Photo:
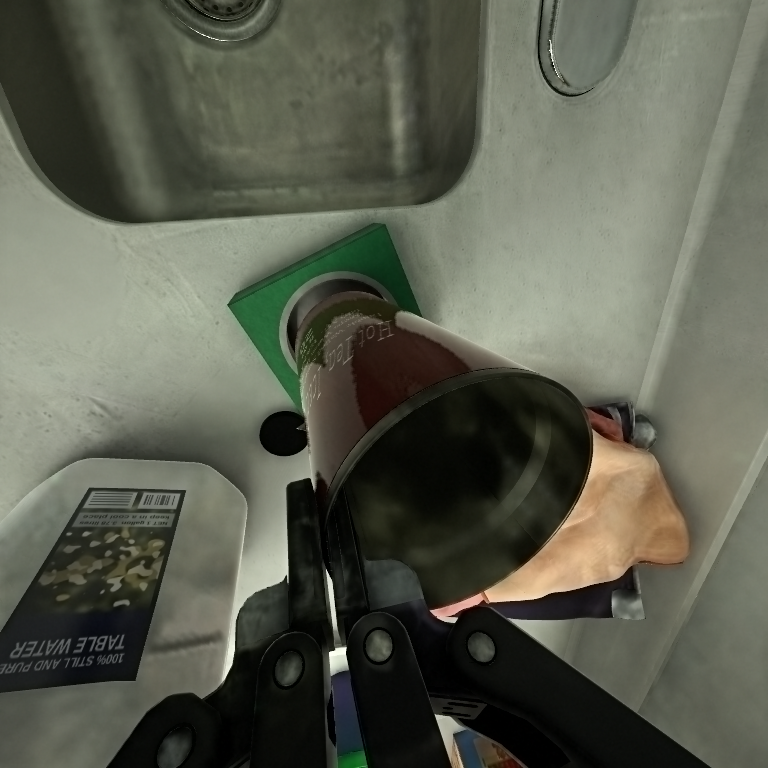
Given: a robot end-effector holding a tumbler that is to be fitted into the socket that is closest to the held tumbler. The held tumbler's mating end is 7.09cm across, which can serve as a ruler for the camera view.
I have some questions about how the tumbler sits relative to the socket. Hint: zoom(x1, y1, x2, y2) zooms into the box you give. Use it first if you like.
zoom(160, 160, 580, 580)
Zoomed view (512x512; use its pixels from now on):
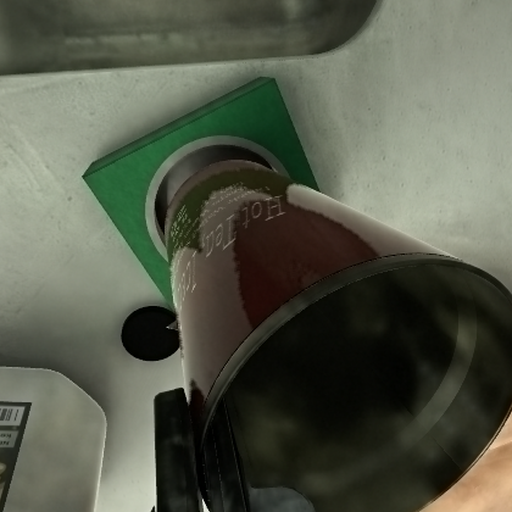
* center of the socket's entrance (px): (224, 214)
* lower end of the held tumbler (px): (233, 227)
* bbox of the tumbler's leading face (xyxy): [164, 159, 295, 287]
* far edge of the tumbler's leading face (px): (255, 280)
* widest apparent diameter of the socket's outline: 135 px
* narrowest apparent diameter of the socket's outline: 129 px
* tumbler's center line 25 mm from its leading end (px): (246, 245)
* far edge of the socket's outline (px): (248, 269)
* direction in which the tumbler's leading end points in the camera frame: [-0.32, -0.42, 0.85]
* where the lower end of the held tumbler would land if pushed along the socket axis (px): (229, 218)
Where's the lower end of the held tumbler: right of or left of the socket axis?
right
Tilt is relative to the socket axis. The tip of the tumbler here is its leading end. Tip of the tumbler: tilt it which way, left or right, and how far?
5.1° to the right
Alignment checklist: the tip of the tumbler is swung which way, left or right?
left
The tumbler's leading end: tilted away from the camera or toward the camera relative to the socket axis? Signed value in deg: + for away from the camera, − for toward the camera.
-3.1
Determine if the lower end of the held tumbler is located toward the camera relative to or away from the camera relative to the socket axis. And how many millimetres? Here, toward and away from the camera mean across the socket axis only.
3.3 mm away
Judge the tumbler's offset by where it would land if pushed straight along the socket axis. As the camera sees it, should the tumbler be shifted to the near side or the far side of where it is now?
the near side
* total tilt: 5.9 deg
